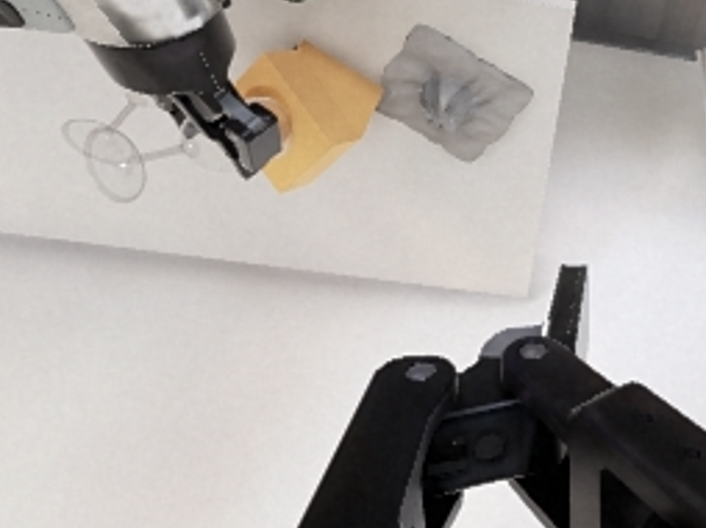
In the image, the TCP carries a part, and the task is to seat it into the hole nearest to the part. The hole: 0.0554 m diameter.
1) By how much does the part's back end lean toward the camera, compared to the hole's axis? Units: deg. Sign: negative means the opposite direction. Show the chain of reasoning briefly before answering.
If it were straight, the part would be seen about 46° from end-on
It's seen about 47° from end-on
Its back end leans 47 - 46 = 1° away from the camera, so its leading end points toward the camera
Answer: -1
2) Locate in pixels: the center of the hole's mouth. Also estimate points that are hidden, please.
[266, 115]
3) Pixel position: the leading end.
[269, 127]
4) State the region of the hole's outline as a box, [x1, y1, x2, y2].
[241, 85, 292, 146]
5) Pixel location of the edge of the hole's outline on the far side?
[243, 120]
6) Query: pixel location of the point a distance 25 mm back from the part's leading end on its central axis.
[244, 133]
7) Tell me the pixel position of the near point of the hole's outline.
[290, 110]
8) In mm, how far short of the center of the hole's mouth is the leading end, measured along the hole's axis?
Hard to tell at this size: probably 0 to 41 mm. A closer look would help.
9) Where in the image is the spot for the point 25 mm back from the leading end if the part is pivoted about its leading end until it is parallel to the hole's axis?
[245, 133]
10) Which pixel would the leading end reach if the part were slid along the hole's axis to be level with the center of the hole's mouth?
[284, 124]
